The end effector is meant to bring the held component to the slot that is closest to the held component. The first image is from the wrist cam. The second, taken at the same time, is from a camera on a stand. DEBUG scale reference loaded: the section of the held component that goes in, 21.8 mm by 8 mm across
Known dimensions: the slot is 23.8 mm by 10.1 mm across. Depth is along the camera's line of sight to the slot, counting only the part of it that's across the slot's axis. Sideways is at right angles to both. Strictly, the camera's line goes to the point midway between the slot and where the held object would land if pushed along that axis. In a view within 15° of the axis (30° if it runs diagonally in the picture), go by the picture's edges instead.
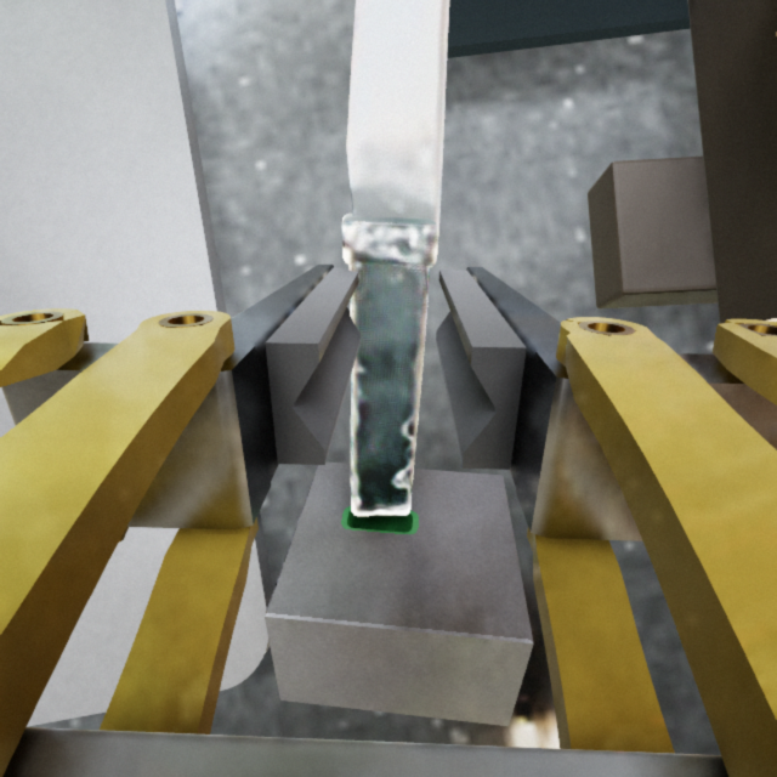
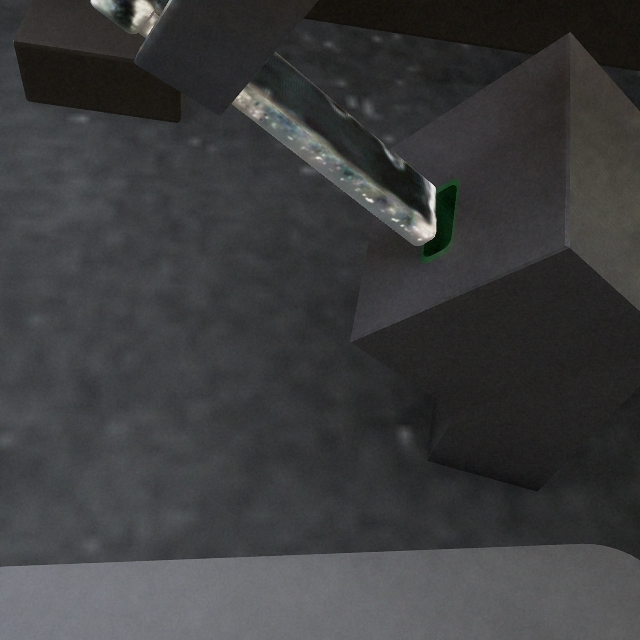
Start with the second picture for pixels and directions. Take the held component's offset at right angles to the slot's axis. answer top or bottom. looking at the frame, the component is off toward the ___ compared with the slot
bottom
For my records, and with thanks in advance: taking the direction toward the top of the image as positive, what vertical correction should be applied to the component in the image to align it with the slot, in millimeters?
+1.6 mm
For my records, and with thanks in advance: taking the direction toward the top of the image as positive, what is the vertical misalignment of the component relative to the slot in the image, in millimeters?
-1.6 mm
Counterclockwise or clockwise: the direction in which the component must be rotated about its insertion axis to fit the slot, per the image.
clockwise
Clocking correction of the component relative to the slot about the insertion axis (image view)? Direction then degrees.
CW 8 deg
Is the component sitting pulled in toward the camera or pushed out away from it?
Pushed out away from the camera, 1.3 mm.
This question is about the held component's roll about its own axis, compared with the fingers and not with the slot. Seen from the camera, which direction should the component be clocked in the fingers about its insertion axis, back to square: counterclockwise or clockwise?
clockwise
